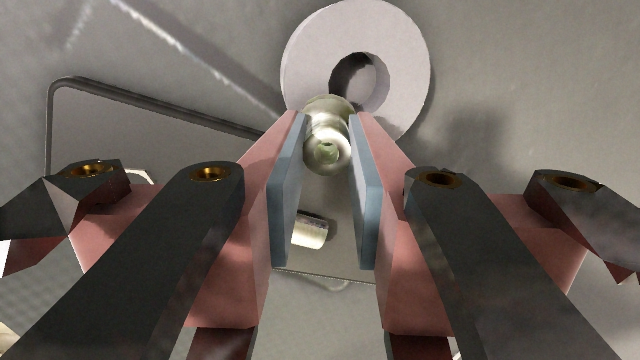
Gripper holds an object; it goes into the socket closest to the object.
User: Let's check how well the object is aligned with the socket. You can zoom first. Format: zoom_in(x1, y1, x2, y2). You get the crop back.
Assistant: zoom_in(250, 10, 460, 220)
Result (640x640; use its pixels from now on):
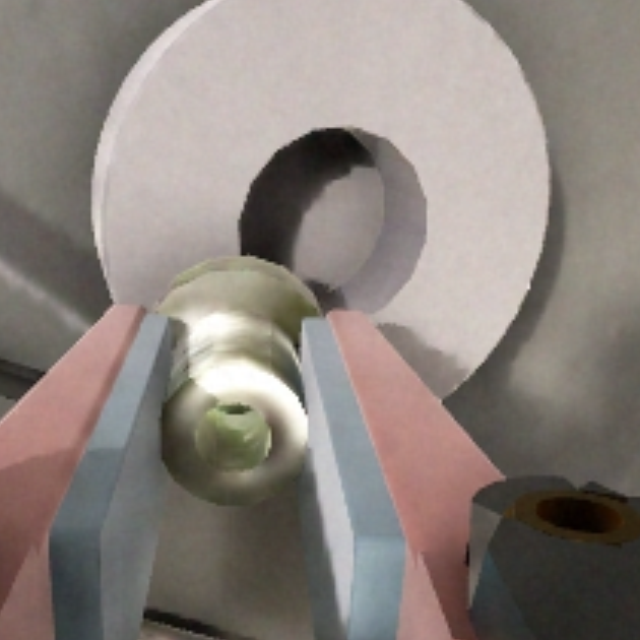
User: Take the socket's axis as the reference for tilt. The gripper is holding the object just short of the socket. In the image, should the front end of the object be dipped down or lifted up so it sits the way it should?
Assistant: down
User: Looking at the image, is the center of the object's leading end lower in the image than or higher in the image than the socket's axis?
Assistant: lower
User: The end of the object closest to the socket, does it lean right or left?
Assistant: It leans right.
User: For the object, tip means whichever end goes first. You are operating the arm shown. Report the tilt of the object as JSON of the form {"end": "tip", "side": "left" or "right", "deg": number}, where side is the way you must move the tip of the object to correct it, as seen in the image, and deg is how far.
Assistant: {"end": "tip", "side": "left", "deg": 11}
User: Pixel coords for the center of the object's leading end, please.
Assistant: [236, 348]
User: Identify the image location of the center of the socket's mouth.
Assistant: [334, 232]
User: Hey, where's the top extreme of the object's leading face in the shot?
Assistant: [237, 254]
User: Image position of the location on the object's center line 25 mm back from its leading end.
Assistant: [235, 428]
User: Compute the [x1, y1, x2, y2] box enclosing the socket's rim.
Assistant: [238, 126, 426, 328]
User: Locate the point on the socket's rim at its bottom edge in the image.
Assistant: [328, 329]
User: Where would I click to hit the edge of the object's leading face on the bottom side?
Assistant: [235, 433]
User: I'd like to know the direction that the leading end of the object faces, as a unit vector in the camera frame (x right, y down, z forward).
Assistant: [0.03, -0.50, 0.86]
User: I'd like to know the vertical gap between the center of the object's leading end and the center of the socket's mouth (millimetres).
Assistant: 3 mm
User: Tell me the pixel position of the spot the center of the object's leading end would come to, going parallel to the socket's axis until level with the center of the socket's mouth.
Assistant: [232, 342]
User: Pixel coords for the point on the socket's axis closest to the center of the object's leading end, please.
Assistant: [340, 235]
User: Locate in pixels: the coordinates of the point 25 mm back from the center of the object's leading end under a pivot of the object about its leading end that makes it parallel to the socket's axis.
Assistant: [281, 413]
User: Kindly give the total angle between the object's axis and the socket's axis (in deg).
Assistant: 12°
